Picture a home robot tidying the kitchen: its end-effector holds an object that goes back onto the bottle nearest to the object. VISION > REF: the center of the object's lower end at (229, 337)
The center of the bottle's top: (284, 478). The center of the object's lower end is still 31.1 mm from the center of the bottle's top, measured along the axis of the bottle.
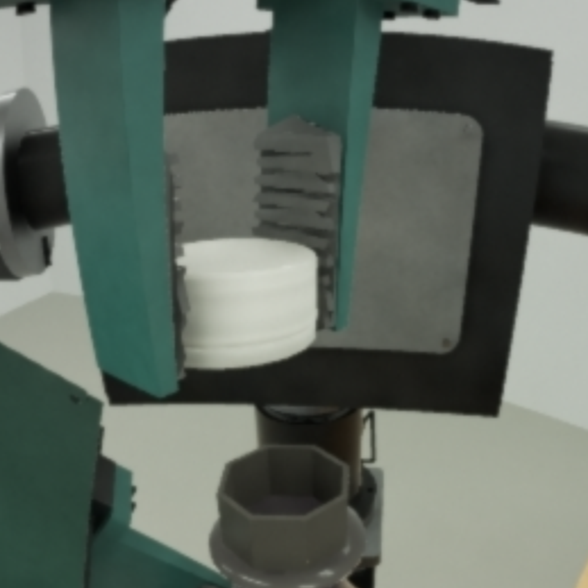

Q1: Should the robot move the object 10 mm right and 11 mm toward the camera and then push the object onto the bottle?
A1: No. Swing the object's top 2 degrees left and 3 degrees toward the camera, pivoting on its lower end. Then make that move, and push it straight on.
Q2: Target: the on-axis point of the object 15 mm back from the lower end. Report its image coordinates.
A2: (227, 270)
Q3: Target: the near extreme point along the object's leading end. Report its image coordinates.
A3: (228, 368)
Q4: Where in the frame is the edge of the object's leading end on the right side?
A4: (314, 333)
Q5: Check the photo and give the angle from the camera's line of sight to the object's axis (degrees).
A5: 71 degrees
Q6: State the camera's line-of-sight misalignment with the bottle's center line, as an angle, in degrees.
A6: 55 degrees
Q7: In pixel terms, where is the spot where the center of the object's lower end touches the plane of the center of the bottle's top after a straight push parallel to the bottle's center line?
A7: (240, 456)
